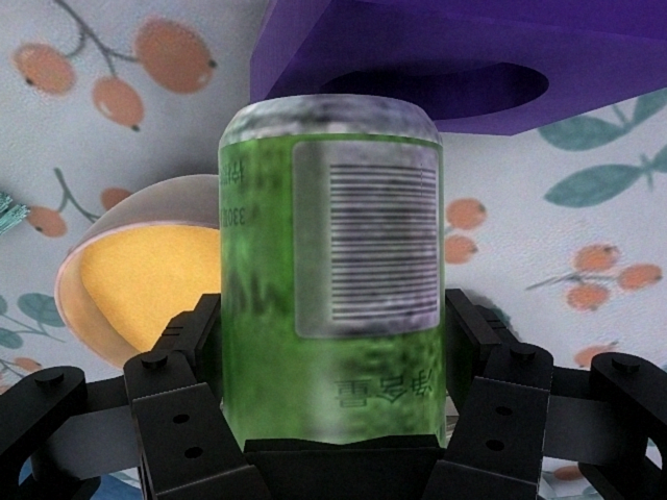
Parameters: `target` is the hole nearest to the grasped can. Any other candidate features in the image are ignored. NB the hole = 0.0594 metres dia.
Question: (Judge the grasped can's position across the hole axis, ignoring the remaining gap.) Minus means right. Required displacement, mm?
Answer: -25.6 mm
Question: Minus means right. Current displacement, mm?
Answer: 25.6 mm
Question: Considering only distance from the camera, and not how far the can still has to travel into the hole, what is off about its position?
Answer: It is too close to the camera
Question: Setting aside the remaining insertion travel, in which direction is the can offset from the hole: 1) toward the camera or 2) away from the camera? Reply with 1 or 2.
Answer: 1
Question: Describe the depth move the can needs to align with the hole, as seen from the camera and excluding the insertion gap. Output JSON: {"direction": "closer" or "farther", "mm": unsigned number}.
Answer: {"direction": "farther", "mm": 5.0}
